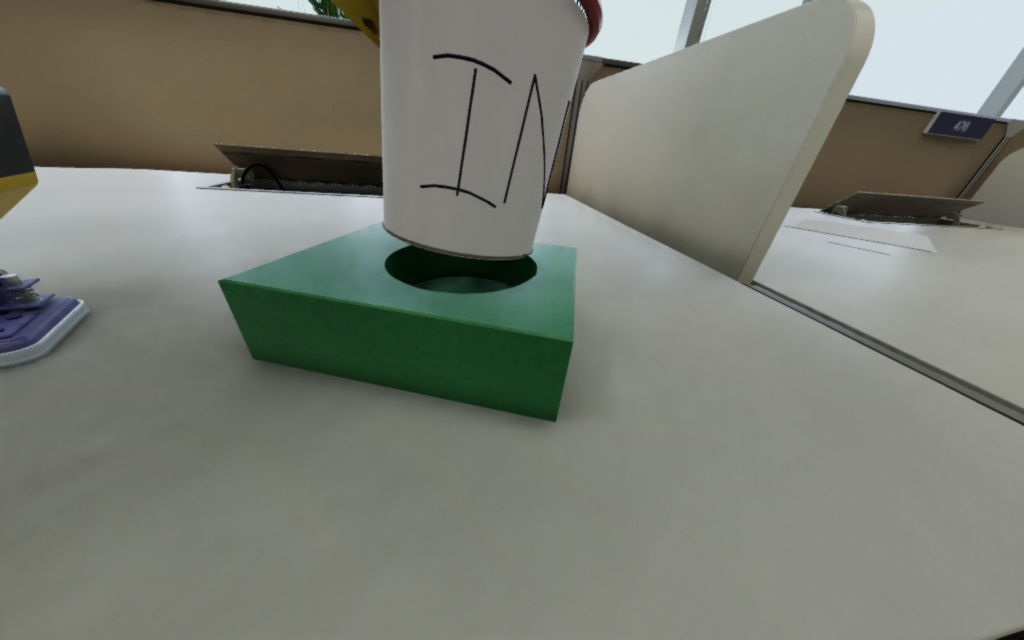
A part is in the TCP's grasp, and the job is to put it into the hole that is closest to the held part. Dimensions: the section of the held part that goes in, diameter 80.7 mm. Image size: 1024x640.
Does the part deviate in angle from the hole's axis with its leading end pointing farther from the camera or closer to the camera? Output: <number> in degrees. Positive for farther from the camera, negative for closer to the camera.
-2.3

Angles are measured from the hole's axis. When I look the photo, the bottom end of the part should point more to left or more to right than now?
right

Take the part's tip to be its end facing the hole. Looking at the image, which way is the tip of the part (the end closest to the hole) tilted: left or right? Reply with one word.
left
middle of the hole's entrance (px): (464, 261)
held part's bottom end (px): (461, 237)
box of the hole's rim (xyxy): [384, 239, 536, 293]
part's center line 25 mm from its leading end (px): (467, 188)
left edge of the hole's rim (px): (385, 259)
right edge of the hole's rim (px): (536, 263)
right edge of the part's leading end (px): (530, 249)
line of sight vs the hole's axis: 70.2°
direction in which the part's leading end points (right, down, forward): [-0.20, 0.87, 0.45]
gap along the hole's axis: 14 mm
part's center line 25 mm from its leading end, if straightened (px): (460, 188)
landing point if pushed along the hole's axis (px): (461, 261)
